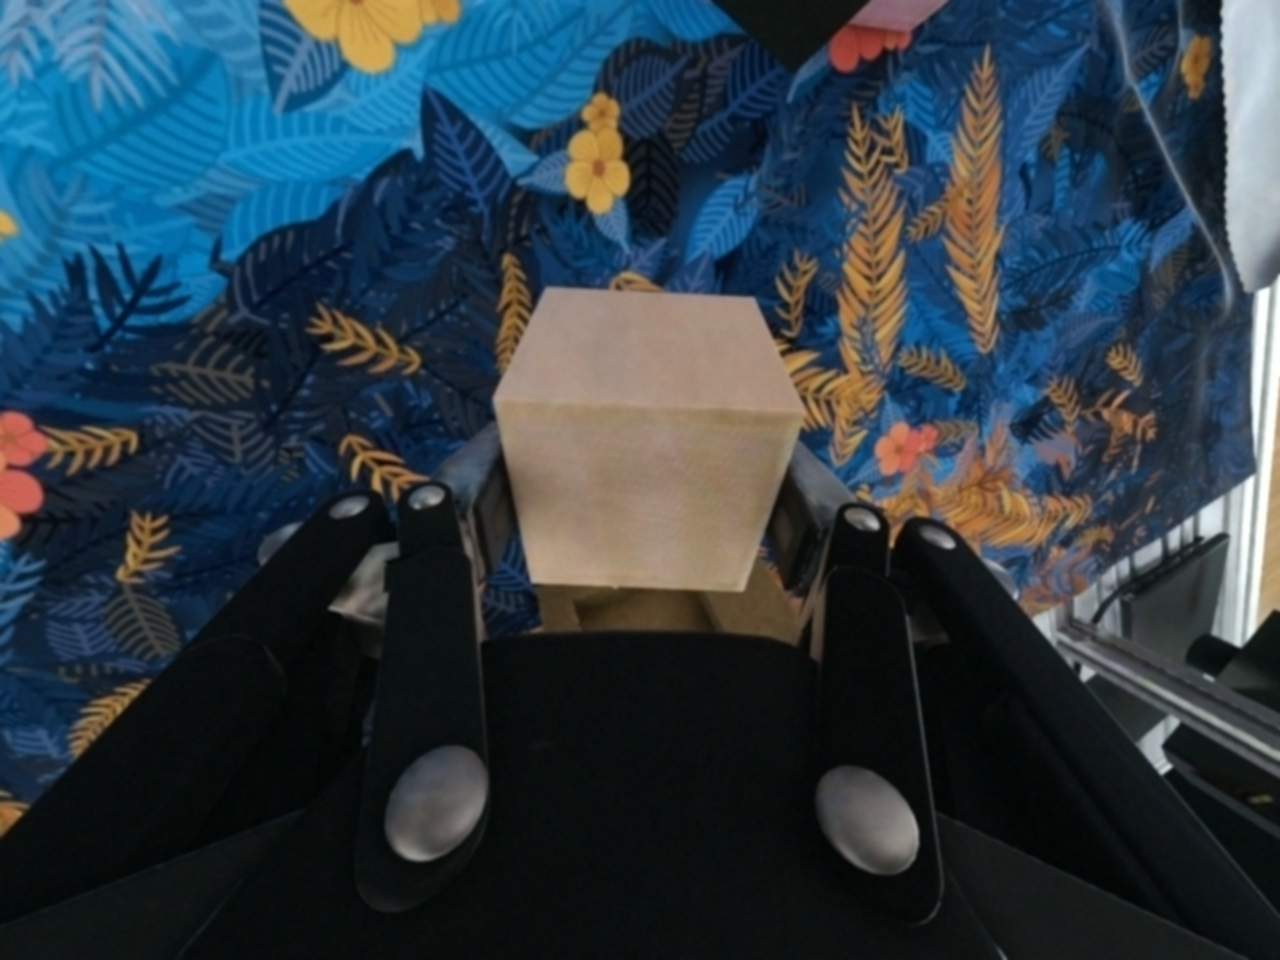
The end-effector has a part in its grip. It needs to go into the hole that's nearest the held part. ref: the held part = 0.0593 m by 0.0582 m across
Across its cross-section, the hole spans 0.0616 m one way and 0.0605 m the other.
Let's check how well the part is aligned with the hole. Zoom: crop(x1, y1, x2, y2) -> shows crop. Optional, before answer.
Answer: crop(380, 240, 990, 850)
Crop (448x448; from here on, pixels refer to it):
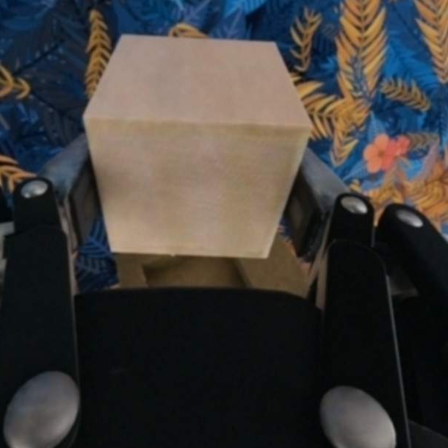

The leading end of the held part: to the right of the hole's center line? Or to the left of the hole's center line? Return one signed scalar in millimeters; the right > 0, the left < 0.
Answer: 0.5

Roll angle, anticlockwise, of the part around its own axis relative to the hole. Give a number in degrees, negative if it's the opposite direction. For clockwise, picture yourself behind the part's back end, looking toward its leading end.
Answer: -20

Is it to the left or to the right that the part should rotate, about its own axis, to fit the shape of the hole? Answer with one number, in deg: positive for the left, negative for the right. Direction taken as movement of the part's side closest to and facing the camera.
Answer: -20

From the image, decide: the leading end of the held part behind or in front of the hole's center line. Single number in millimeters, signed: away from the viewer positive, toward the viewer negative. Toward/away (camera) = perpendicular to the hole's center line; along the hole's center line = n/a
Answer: 0.6

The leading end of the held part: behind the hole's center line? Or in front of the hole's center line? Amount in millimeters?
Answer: behind, 0.6 mm

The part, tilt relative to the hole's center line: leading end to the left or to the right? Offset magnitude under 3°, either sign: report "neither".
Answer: left

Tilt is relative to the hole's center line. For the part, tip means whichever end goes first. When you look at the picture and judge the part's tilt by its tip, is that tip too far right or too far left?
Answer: The tip is too far left.

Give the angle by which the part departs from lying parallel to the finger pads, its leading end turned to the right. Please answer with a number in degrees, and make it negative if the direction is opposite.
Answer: 1

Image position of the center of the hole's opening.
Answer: (200, 289)

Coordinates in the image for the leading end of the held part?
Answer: (190, 199)

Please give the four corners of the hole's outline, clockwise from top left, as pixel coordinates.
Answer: (140, 265), (227, 236), (269, 318), (165, 359)

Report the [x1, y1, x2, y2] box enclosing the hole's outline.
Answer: [140, 236, 269, 359]

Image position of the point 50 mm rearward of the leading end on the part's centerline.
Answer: (196, 98)

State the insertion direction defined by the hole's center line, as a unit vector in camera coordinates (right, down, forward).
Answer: [0.08, 0.72, 0.69]

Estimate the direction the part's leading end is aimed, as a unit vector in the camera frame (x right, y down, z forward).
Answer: [-0.04, 0.74, 0.68]

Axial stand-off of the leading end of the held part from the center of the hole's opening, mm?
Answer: 81.8 mm

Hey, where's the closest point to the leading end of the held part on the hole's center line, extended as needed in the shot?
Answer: (189, 201)

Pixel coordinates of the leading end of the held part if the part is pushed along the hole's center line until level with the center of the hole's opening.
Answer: (200, 288)

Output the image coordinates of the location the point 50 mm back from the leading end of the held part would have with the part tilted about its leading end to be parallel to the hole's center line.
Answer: (179, 100)
